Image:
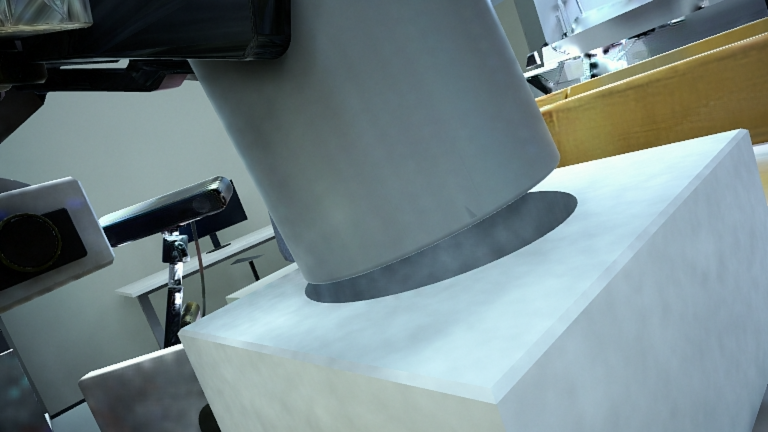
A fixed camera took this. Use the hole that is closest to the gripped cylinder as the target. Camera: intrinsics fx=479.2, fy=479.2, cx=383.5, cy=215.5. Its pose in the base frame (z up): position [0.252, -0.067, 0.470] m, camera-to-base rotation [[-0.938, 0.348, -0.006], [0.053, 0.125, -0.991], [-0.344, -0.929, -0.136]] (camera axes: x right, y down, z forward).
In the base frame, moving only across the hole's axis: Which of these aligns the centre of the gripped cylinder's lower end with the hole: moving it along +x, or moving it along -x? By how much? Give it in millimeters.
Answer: 0 mm

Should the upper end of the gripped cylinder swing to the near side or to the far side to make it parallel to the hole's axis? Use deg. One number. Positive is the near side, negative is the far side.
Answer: 1

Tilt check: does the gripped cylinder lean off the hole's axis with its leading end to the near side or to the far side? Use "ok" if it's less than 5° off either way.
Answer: ok

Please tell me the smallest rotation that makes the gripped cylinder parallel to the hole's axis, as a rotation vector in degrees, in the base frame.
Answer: [-1, -6, 0]

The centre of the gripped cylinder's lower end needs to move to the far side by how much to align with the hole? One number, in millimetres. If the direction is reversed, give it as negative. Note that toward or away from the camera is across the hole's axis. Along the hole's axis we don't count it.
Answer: 0

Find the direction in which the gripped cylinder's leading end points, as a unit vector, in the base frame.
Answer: [-0.11, 0.03, -0.99]
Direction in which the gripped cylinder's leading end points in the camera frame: [0.45, 0.89, 0.11]
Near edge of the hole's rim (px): (448, 278)
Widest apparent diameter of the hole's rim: 288 px
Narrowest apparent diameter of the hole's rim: 65 px

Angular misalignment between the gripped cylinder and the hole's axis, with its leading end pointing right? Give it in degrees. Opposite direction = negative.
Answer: 7

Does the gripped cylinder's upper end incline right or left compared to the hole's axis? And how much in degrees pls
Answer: Left, 7°
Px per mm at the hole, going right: 6.3
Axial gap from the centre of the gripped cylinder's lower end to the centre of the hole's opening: 4 mm
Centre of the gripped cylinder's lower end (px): (428, 216)
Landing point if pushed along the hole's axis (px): (436, 238)

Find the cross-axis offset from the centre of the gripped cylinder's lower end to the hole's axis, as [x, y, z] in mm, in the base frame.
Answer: [0.3, 0.2, 0.0]
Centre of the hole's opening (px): (434, 239)
